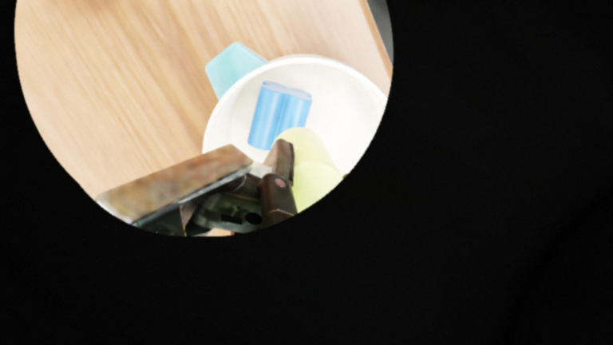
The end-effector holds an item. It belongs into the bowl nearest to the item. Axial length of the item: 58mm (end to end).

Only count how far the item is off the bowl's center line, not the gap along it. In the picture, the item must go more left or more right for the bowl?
More right
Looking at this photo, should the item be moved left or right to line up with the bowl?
It should be moved right.
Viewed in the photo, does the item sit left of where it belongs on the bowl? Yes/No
Yes
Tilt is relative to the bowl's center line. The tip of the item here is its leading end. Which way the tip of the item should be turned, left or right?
It should be turned to the right.
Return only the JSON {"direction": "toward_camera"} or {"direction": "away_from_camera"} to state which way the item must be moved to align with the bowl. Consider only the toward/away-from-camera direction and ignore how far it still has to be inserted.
{"direction": "away_from_camera"}
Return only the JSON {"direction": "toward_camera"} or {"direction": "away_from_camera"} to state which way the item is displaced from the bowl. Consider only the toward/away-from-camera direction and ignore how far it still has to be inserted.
{"direction": "toward_camera"}
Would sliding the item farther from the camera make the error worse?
No
